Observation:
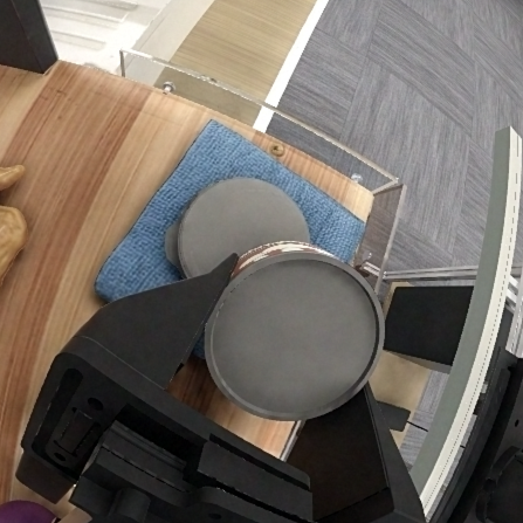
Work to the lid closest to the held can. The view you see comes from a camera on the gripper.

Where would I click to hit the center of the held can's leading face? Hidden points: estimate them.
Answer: (285, 316)
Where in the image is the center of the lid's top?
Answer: (248, 241)
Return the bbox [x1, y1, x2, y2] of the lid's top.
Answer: [179, 176, 311, 310]
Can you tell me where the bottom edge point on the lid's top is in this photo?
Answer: (258, 310)
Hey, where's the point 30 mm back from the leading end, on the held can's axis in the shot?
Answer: (298, 345)
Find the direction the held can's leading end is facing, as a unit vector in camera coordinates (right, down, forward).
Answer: [-0.06, -0.31, 0.95]
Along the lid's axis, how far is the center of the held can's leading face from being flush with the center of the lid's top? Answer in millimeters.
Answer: 12.9 mm
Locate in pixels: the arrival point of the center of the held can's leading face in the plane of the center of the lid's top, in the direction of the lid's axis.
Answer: (275, 314)
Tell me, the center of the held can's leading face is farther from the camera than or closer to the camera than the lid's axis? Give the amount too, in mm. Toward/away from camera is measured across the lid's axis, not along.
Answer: Farther, 7.8 mm
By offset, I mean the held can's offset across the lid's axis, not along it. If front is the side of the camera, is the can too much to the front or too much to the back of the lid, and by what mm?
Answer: Too much to the back, 7.8 mm.
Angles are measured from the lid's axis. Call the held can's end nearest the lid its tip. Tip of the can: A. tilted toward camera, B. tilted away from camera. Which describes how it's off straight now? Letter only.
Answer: B
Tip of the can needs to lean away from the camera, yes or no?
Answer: No
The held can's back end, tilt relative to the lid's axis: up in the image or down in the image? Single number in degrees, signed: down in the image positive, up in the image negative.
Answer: 14
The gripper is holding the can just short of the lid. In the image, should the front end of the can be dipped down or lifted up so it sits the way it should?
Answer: down
